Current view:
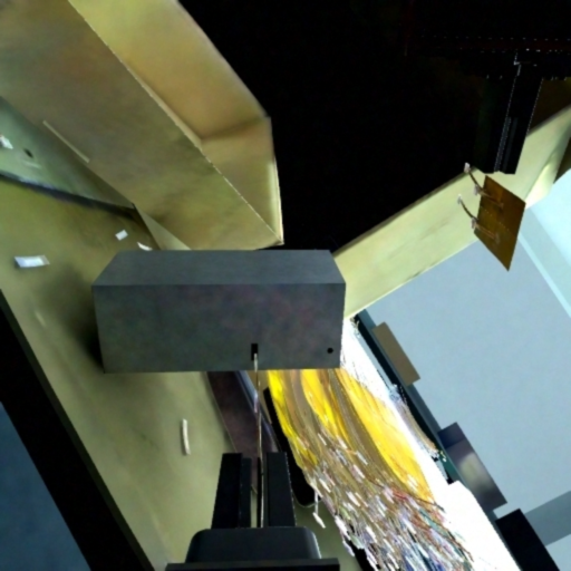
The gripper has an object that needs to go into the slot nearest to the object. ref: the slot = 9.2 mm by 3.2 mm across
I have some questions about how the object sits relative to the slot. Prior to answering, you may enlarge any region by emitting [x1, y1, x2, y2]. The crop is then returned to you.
[200, 300, 320, 420]
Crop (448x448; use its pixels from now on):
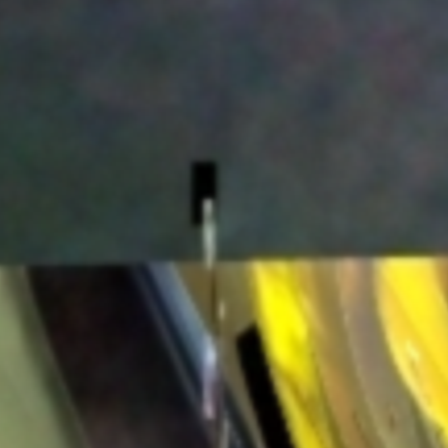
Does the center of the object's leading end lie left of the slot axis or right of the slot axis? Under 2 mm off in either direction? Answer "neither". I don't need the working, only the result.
neither
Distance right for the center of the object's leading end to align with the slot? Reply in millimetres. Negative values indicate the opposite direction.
-0.4
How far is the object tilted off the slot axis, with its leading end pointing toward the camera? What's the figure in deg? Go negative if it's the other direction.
-3
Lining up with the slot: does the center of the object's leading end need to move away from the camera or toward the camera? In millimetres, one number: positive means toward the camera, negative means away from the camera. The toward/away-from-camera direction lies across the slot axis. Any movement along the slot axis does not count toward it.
3.9
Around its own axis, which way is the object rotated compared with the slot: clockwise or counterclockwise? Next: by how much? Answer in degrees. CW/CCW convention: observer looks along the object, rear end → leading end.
0°
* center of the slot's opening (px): (204, 193)
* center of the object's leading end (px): (208, 222)
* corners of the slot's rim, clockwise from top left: (192, 163), (216, 163), (216, 223), (193, 223)
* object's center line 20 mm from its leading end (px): (211, 298)
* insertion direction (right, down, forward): [-0.07, -0.38, 0.92]
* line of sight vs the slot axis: 30°
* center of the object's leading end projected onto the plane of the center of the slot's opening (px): (208, 218)
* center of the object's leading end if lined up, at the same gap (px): (204, 197)
